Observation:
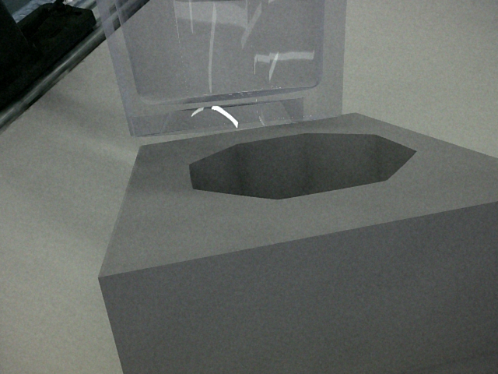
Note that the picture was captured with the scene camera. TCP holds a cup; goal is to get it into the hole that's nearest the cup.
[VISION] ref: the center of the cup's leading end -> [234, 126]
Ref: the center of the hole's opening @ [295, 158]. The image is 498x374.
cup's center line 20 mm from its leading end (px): [228, 60]
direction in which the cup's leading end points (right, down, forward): [0.10, 0.98, 0.17]
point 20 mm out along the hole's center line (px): [290, 98]
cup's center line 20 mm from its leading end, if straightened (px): [226, 60]

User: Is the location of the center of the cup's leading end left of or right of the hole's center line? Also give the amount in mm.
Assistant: 18.4 mm left

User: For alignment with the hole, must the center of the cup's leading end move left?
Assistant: no

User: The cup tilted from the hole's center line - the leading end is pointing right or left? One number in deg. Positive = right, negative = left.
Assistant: -1

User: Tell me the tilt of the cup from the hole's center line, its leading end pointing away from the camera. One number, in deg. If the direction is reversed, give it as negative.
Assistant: -9

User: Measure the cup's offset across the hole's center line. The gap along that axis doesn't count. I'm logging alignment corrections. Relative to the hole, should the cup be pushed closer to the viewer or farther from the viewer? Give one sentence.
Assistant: It should be pushed farther from the viewer.

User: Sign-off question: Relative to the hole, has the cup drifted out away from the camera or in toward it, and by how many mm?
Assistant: In toward the camera, 5.8 mm
